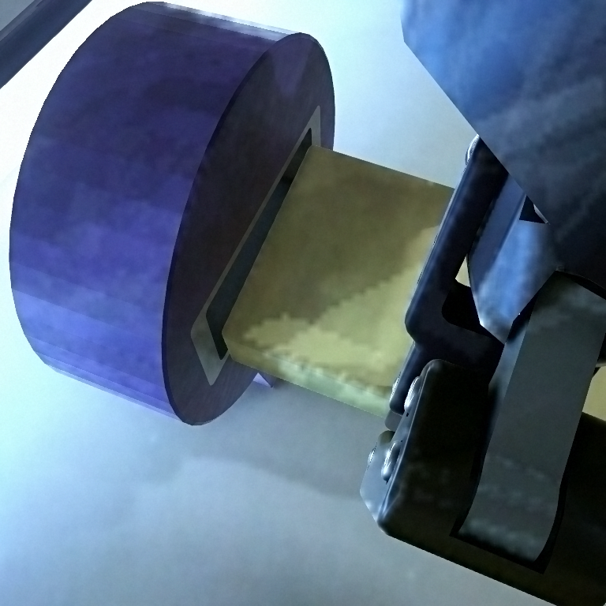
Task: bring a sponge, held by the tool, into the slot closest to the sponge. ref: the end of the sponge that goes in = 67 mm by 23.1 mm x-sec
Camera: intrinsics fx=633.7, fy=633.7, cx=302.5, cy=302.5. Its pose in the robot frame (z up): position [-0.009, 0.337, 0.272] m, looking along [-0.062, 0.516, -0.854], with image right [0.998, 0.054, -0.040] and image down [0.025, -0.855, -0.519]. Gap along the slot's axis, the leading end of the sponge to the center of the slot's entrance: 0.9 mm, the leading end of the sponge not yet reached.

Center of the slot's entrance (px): [267, 240]

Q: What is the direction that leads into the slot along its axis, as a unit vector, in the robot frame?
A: [-0.94, 0.33, 0.00]

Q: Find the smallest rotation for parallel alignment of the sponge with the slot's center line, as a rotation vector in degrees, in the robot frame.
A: [-1, -4, -1]

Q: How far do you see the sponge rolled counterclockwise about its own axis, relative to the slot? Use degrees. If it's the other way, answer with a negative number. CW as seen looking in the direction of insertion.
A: 8

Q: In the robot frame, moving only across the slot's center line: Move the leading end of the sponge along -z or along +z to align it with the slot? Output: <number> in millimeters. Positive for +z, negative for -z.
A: 3.7
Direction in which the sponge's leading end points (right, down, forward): [-0.93, -0.33, 0.17]
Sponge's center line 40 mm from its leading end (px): [396, 293]
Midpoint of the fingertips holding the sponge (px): [452, 332]
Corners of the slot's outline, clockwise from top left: [311, 124], [313, 186], [221, 362], [204, 313]
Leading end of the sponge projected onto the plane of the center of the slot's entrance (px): [267, 249]

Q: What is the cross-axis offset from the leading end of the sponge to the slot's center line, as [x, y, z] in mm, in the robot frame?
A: [0.2, 0.5, 3.7]

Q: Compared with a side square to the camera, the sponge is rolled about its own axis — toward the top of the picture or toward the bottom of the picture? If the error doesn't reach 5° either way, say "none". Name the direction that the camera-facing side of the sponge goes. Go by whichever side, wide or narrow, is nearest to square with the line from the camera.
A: Up

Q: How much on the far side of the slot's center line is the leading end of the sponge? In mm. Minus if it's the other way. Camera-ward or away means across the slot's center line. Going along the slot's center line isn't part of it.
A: 2.8
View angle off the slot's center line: 72°

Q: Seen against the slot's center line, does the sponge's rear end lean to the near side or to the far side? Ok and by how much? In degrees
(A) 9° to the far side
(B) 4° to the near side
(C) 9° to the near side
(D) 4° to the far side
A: D

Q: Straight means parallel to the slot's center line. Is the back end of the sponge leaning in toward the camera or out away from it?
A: away
